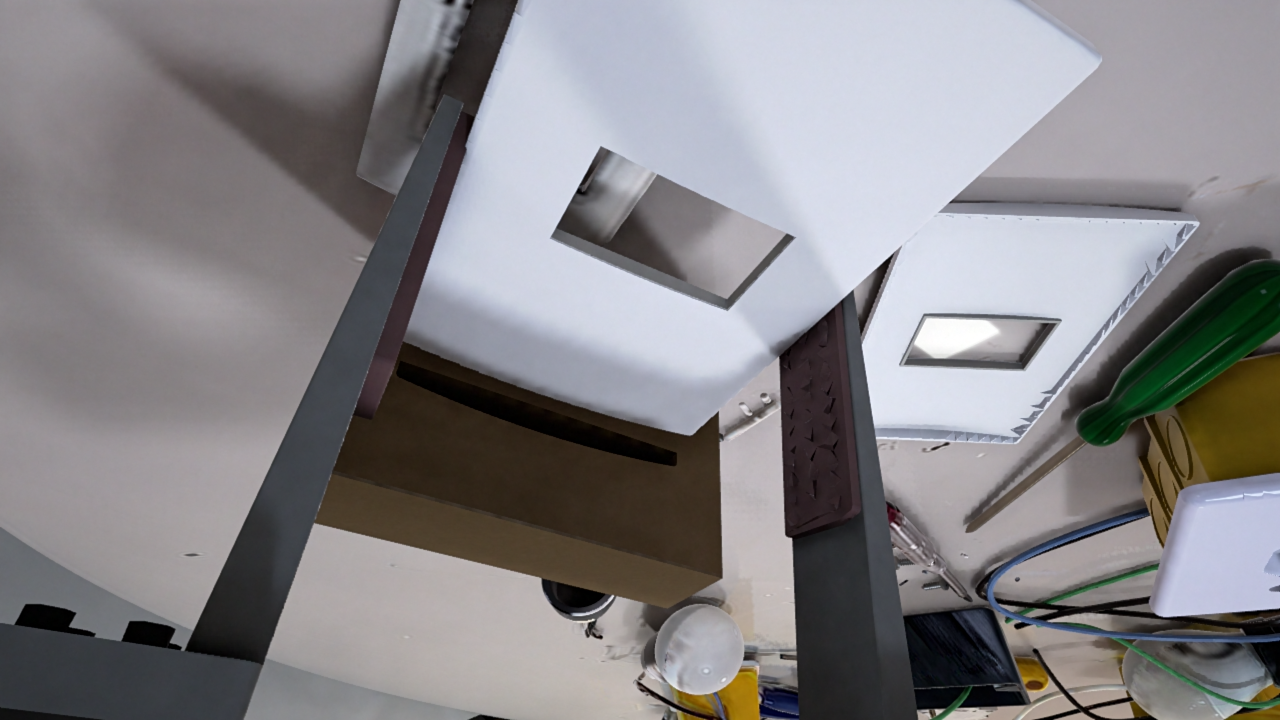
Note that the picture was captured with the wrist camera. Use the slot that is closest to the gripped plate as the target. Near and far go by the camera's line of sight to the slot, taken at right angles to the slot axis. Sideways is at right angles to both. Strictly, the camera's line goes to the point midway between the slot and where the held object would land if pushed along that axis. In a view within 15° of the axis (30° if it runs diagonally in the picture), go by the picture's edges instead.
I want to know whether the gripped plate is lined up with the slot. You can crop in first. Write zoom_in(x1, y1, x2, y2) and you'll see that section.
zoom_in(230, 0, 940, 710)
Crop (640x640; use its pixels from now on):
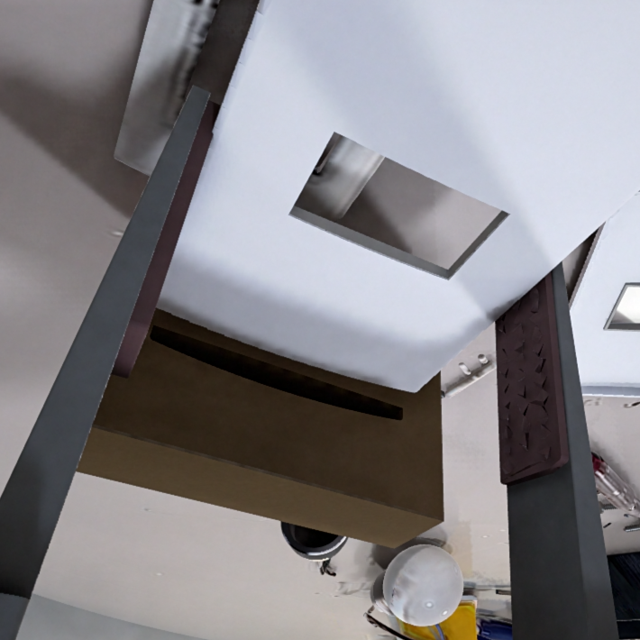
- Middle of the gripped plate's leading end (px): [292, 351]
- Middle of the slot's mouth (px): [285, 380]
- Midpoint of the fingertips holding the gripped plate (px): [376, 208]
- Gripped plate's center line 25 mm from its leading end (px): [329, 300]
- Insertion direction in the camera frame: [-0.48, 0.53, 0.70]
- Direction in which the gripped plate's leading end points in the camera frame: [-0.46, 0.54, 0.71]
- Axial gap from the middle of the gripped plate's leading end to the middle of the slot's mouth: 14.9 mm
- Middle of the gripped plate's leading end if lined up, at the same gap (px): [306, 355]
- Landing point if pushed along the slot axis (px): [272, 376]

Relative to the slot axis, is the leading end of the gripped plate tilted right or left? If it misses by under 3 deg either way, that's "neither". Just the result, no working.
neither

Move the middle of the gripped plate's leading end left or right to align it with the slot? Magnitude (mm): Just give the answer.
3.7 mm right
